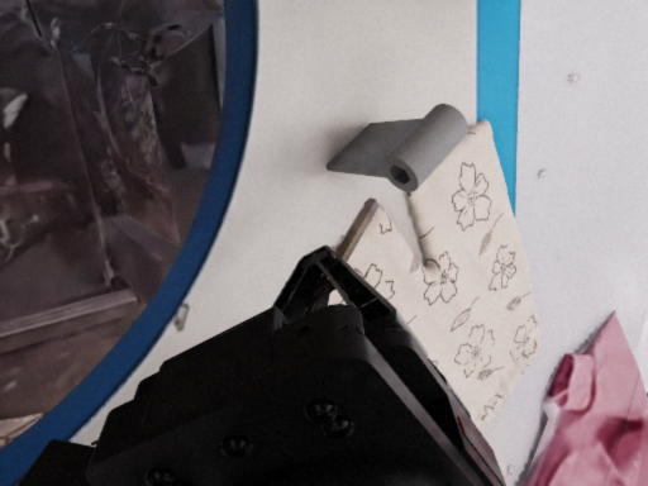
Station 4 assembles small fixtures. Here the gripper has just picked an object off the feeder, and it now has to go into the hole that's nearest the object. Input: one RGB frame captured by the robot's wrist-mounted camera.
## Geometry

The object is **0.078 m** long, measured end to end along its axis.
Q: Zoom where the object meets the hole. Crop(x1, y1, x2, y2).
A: crop(300, 120, 430, 250)
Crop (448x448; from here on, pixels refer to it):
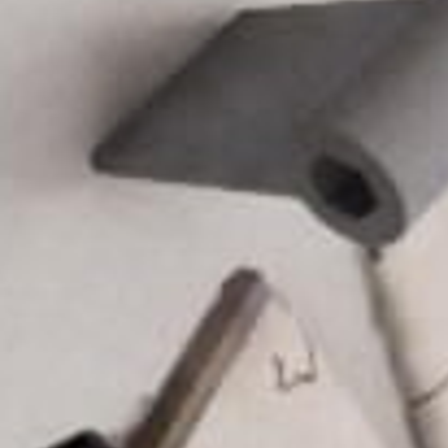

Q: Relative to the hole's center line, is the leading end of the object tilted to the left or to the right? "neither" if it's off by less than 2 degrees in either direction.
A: left

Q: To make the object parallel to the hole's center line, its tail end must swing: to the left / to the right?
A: left

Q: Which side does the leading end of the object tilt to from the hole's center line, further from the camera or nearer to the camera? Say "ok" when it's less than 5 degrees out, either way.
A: further
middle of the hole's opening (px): (341, 187)
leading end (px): (251, 280)
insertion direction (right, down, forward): [0.66, -0.68, 0.32]
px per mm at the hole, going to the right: 7.3
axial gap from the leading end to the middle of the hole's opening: 20.5 mm
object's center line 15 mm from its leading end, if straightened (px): (178, 357)
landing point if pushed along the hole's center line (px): (345, 181)
